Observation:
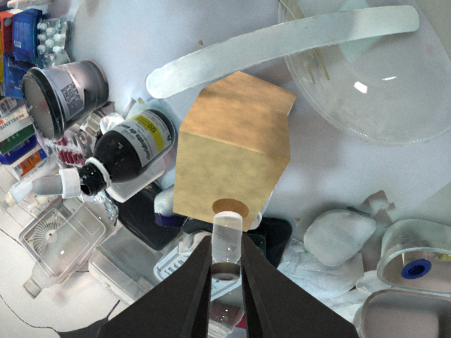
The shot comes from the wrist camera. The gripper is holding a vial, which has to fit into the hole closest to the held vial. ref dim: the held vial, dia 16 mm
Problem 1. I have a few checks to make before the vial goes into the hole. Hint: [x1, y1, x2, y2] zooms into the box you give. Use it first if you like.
[150, 160, 290, 300]
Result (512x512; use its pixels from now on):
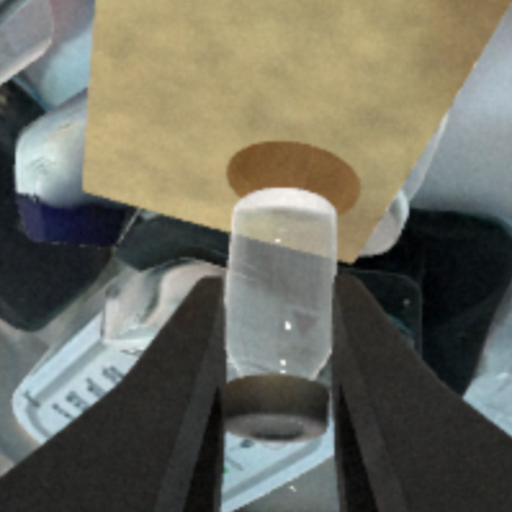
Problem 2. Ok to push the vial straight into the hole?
Not yet. Tilt the vial's tail end 7° left, pivoting on its leading end. Then guide it straight in.
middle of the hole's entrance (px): [293, 183]
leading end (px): [285, 217]
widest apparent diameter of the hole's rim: 136 px
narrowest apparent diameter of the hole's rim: 77 px
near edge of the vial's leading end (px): [290, 188]
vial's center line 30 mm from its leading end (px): [275, 400]
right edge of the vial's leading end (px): [336, 221]
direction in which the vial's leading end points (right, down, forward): [0.05, -0.71, 0.71]
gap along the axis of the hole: 6.4 mm
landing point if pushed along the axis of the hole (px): [291, 183]
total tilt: 7°
